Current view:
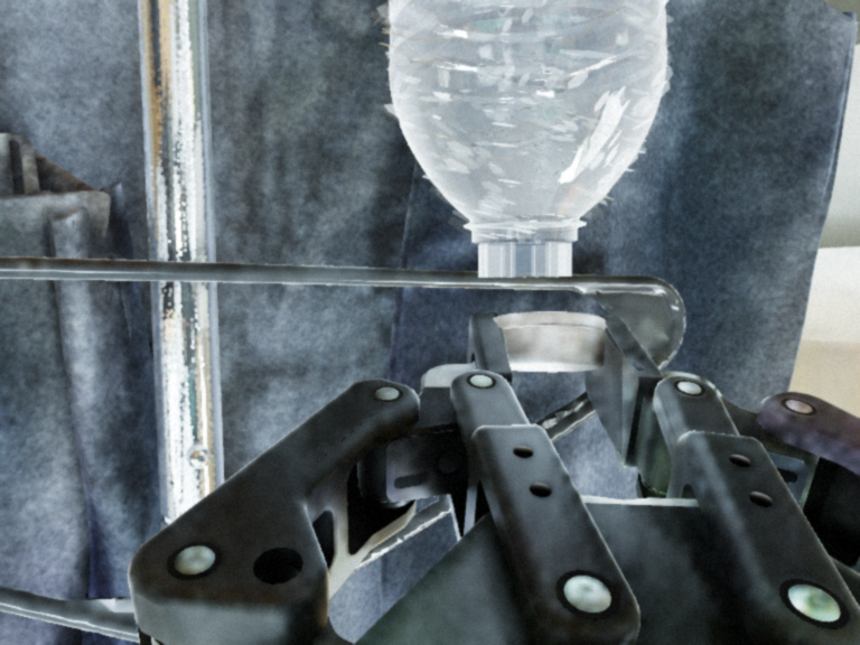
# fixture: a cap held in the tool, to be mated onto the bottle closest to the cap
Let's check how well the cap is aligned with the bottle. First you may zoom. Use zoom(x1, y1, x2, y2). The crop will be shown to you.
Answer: zoom(420, 190, 660, 430)
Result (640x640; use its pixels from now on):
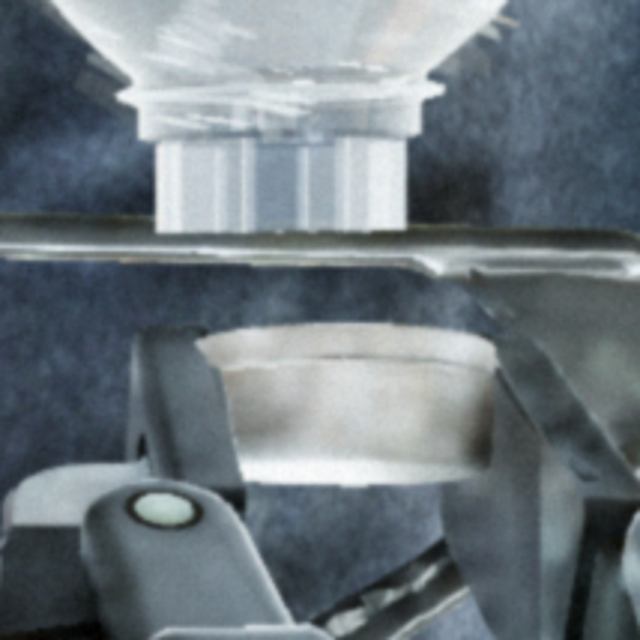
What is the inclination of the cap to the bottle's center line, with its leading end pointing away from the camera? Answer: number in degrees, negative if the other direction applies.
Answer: 13
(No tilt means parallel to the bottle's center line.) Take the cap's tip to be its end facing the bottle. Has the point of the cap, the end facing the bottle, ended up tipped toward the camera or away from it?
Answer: Away from it
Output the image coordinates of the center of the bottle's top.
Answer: (277, 231)
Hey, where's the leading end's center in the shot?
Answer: (339, 348)
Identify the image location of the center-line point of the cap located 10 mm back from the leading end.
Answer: (339, 453)
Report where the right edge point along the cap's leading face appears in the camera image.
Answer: (493, 348)
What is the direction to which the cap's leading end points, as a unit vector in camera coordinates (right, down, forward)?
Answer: [0.02, -0.99, 0.15]
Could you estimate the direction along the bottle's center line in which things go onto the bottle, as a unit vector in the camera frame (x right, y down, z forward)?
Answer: [-0.01, -1.00, -0.07]
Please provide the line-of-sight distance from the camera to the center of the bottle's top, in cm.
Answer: 16.2 cm
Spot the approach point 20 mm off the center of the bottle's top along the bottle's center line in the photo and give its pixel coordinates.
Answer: (277, 446)
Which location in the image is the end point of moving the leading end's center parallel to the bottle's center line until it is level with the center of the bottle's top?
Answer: (339, 230)
